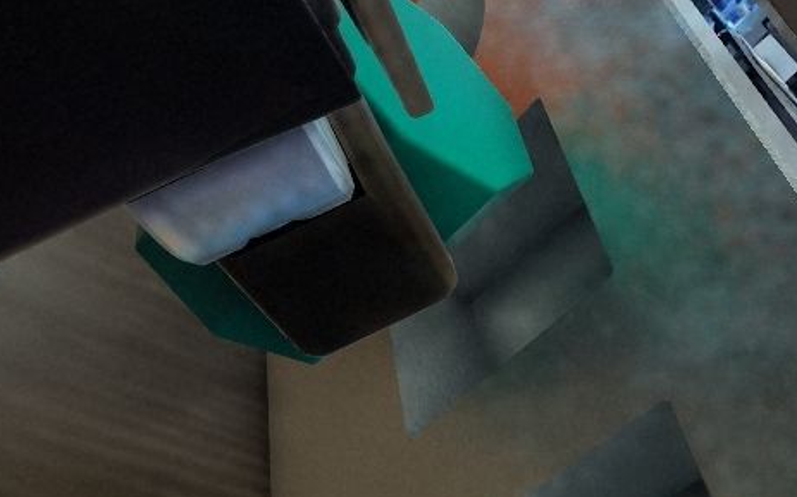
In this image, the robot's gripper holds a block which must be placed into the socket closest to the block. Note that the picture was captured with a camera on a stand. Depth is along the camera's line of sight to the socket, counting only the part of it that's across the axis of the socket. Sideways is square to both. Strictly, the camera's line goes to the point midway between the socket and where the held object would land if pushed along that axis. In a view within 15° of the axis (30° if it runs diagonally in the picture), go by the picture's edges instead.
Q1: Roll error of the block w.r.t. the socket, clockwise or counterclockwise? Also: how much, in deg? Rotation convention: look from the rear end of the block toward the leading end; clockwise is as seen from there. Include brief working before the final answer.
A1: Across its leading end, its midline runs from (360, 297) to (523, 137)
Matched to the socket, that would run from (360, 299) to (523, 136)
So it's rolled about 1° clockwise
Answer: 1° clockwise
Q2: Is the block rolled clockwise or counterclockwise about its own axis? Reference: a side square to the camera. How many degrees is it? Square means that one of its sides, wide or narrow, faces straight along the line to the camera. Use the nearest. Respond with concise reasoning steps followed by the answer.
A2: Across its leading end, its midline runs from (360, 297) to (523, 137)
Square to the camera, that would run from (379, 337) to (492, 107)
So it's rolled about 33° clockwise
Answer: 33° clockwise
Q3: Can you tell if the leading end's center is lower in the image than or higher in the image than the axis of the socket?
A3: higher
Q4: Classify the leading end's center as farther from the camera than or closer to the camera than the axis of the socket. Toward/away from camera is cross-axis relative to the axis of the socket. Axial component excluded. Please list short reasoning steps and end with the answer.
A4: Leading end at (435, 223), socket at (474, 266)
Gap along the axis ≈ 2.3 mm
Pushed straight in, it lands at (446, 229)
Its miss has a component of 41.6 px farther from the camera
Scale that way ≈ 3.58 px/mm
Offset = 41.6 / 3.58 = 11.6 mm
Answer: farther
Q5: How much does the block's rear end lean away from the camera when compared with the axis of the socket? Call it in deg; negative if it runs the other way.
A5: -1
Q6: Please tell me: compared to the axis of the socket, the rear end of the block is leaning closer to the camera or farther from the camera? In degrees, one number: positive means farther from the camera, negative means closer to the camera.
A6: -1
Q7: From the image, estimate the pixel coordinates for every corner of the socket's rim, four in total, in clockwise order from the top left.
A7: (539, 96), (614, 272), (408, 442), (379, 263)
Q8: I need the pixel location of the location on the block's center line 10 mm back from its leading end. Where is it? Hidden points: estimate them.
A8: (384, 197)
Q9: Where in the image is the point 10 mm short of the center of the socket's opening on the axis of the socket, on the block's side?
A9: (421, 241)
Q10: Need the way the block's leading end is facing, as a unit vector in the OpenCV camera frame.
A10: [0.67, 0.28, 0.69]
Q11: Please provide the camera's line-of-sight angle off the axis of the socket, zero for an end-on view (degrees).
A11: 55
